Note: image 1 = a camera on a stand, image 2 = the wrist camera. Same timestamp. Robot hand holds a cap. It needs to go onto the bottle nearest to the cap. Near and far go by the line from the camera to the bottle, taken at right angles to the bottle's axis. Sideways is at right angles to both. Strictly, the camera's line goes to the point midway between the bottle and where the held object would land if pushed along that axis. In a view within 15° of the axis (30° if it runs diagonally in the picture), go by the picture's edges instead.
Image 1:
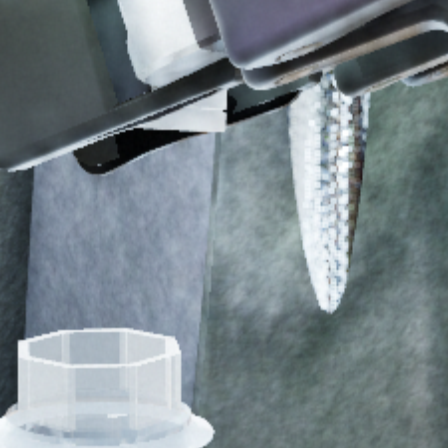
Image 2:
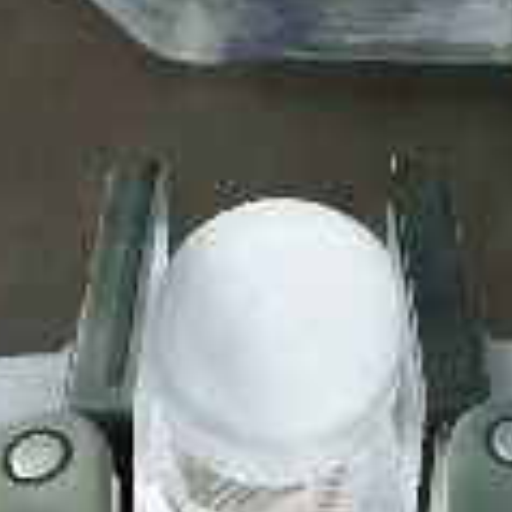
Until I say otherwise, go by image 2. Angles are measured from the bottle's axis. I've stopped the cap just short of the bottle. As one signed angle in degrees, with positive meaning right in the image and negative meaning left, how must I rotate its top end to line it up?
-7.0°
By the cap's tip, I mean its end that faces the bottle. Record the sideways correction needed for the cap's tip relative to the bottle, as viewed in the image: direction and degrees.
Right, 7.0°
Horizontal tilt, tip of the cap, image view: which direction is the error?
Left
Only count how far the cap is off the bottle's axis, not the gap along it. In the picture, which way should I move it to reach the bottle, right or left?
left
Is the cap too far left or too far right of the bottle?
right
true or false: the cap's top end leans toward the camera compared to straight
true
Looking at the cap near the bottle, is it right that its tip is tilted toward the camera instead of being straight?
No
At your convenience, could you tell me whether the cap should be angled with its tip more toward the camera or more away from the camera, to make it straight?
Toward
